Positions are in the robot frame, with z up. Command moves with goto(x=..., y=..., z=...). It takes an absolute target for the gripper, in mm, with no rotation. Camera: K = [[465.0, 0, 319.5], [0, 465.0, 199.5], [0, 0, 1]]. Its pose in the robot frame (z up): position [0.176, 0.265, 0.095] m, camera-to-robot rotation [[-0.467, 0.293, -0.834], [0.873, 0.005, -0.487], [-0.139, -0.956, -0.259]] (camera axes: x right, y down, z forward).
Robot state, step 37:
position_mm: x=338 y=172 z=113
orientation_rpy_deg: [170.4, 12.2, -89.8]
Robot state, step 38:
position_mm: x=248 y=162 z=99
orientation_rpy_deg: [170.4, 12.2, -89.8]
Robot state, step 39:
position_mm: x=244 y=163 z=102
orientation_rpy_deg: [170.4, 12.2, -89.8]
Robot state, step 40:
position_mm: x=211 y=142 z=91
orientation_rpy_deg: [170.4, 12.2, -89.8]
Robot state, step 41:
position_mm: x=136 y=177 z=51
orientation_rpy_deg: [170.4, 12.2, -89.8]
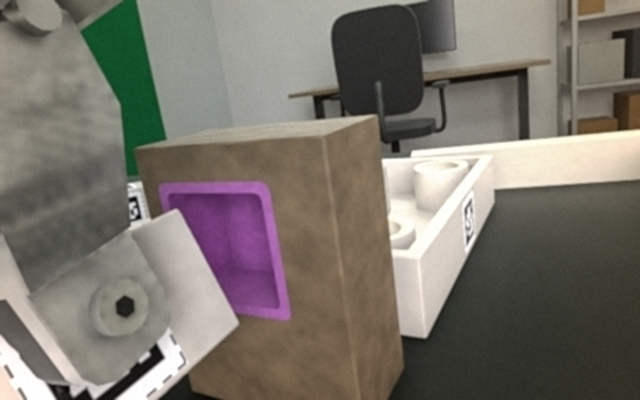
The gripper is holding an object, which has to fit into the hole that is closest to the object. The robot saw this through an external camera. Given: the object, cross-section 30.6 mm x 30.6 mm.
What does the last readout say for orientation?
[170.4, 12.2, -89.8]

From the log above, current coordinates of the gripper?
x=136 y=177 z=51

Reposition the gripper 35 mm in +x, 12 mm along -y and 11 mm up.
goto(x=171, y=165, z=62)

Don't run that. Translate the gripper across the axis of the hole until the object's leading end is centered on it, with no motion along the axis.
goto(x=136, y=177, z=51)
